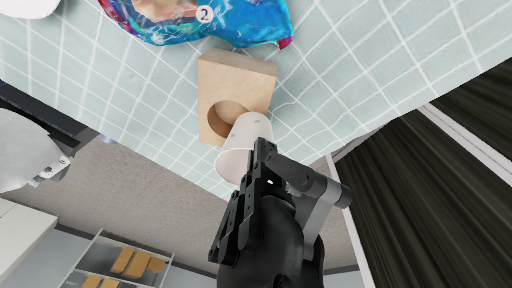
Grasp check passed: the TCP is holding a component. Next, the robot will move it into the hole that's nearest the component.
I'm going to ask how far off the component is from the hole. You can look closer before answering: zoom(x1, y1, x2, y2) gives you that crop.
zoom(160, 20, 340, 200)
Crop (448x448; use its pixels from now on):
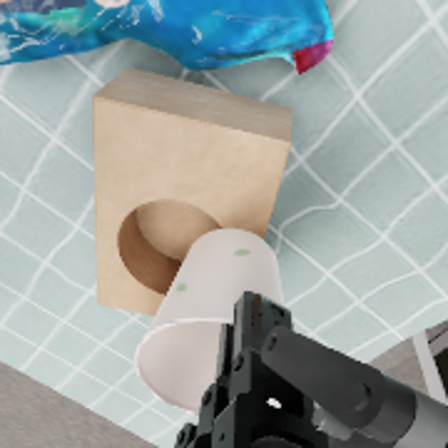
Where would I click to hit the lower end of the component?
[232, 264]
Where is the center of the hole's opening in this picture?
[174, 253]
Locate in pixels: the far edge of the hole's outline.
[165, 295]
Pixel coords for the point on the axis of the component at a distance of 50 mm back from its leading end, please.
[222, 329]
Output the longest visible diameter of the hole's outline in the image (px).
118 px
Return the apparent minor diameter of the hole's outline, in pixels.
94 px
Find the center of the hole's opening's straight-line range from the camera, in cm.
25.5 cm
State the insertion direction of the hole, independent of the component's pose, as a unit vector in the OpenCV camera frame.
[0.09, -0.65, 0.76]
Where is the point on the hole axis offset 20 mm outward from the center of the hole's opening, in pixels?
[167, 273]
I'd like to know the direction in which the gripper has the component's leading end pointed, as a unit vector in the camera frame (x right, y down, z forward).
[0.09, -0.71, 0.70]
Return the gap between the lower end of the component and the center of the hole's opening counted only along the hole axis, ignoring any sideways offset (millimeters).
1.8 mm
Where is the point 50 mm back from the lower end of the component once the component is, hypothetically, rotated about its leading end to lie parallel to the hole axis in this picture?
[221, 323]
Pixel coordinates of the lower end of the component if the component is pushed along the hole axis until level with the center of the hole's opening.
[232, 262]
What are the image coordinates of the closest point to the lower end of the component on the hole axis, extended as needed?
[174, 254]
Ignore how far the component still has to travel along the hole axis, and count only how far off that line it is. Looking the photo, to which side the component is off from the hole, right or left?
Right
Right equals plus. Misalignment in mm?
33.4 mm
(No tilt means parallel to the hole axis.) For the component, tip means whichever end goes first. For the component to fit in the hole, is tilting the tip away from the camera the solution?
Yes
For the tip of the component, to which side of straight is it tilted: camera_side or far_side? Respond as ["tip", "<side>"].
["tip", "camera_side"]
